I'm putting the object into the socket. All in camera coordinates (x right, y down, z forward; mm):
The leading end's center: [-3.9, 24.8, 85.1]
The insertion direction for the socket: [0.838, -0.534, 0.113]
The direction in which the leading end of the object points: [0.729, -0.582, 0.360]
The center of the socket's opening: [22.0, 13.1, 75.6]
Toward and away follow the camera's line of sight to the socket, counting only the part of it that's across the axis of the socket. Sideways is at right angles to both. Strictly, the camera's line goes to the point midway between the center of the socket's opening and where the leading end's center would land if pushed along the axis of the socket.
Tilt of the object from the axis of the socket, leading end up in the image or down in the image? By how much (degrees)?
Up, 9 deg

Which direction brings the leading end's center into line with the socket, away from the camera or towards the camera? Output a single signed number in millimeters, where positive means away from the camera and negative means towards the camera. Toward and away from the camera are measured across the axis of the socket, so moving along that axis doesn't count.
-11.2

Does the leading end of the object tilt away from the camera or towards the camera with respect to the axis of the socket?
Away

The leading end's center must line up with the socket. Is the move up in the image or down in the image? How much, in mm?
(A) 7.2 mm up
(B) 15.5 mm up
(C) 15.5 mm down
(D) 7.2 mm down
D
